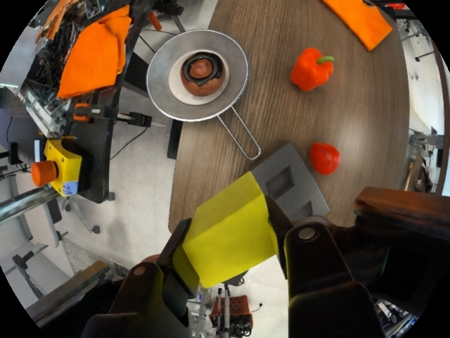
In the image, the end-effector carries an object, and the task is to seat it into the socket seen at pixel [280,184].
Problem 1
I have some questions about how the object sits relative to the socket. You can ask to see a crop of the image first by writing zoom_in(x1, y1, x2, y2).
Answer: zoom_in(120, 90, 330, 300)
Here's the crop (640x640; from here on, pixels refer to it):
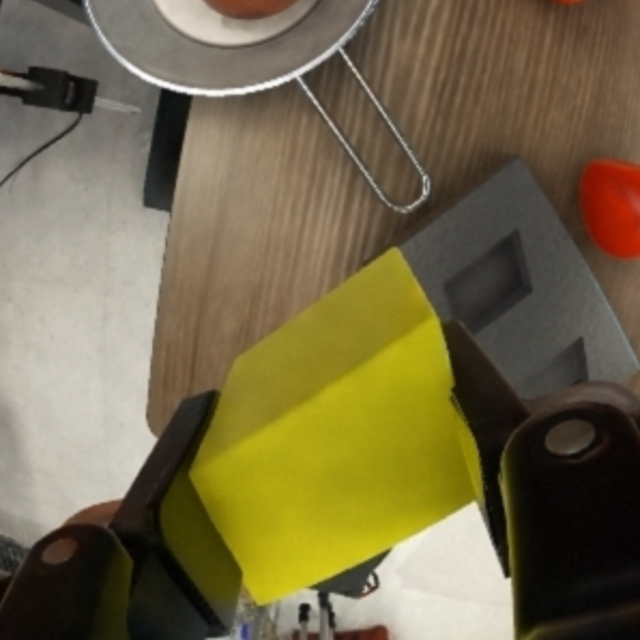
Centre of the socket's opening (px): (489, 287)
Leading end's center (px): (334, 367)
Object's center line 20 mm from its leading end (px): (334, 418)
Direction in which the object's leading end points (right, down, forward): [0.03, -0.19, 0.98]
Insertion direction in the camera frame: [0.03, -0.16, 0.99]
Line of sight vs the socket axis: 22°
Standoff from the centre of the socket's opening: 115.1 mm
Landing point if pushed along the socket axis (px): (334, 256)
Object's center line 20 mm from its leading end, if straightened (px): (334, 415)
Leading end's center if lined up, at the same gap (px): (622, 409)
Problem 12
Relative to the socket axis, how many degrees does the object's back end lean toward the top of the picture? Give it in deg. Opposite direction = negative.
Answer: -1
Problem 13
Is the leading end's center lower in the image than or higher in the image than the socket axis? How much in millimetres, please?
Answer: Higher, 13.7 mm
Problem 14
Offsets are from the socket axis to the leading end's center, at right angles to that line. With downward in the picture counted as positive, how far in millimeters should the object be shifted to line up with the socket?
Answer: +13.7 mm
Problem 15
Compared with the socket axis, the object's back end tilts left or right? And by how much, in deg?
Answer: 0°
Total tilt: 1°
